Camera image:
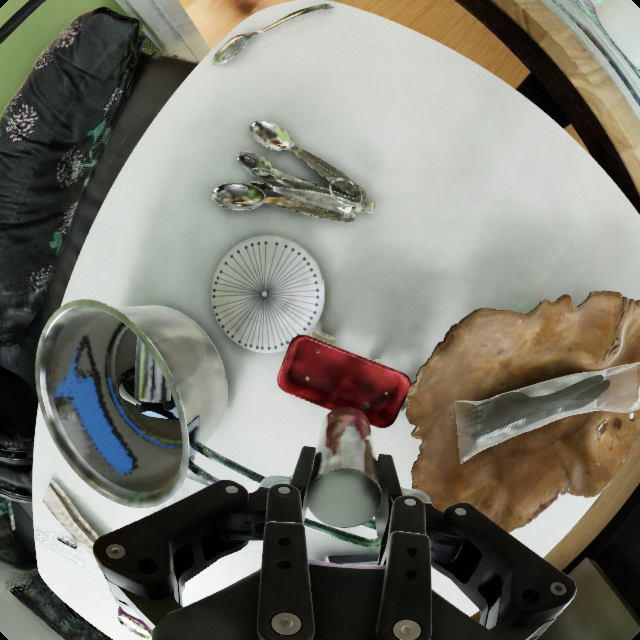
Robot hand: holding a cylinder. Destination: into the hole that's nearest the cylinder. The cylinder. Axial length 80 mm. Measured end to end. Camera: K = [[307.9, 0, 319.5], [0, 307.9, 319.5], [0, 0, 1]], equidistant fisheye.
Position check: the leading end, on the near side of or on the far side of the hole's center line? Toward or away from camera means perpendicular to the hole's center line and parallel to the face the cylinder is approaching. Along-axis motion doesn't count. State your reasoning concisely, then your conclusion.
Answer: Leading end at (345, 429), hole at (344, 384)
Gap along the axis ≈ 37.7 mm
Pushed straight in, it lands at (346, 408)
Its miss has a component of 24.7 px to the far side
Scale that way ≈ 1.23 px/mm
Offset = 24.7 / 1.23 = 20.1 mm
=> far side
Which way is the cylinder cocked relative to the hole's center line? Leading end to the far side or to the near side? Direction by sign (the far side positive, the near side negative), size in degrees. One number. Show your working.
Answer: If it were straight, the cylinder would be seen about 25° from end-on
It's seen about 23° from end-on
Its back end leans 25 - 23 = 2° to the near side, so its leading end points to the far side
=> 2
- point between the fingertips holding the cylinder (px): (345, 466)
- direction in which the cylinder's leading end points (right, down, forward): [0.08, -0.04, 1.00]
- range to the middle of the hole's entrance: 23.3 cm
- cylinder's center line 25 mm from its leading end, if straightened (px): (345, 447)
